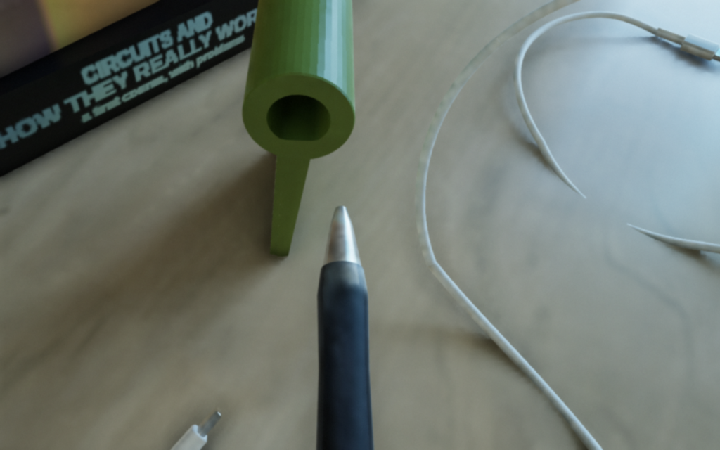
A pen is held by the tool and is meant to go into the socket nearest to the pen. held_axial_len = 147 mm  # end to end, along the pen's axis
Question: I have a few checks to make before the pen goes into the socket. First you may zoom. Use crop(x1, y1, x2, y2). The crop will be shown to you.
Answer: crop(190, 50, 530, 390)
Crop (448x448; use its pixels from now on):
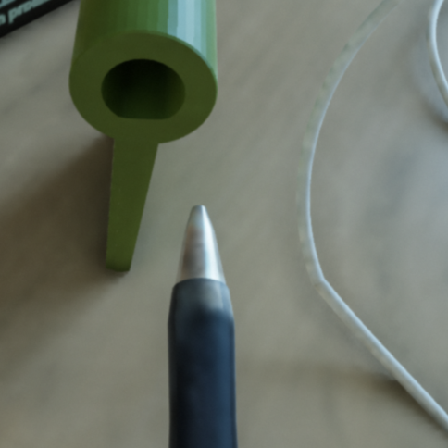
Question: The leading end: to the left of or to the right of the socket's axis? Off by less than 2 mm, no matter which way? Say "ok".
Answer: Right
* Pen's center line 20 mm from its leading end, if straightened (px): x=199, y=305
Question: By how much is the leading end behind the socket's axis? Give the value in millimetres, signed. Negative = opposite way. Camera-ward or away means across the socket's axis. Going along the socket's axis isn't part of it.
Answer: 5.2
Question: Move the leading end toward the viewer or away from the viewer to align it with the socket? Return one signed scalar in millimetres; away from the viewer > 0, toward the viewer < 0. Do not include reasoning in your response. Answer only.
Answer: -5.2
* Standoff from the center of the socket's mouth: 23.7 mm
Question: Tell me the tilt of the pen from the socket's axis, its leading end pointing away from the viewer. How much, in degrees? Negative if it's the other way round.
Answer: -7
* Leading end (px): x=199, y=209
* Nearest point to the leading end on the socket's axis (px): x=137, y=187
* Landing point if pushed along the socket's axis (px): x=198, y=115
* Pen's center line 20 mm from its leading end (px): x=198, y=313
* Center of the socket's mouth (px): x=143, y=92
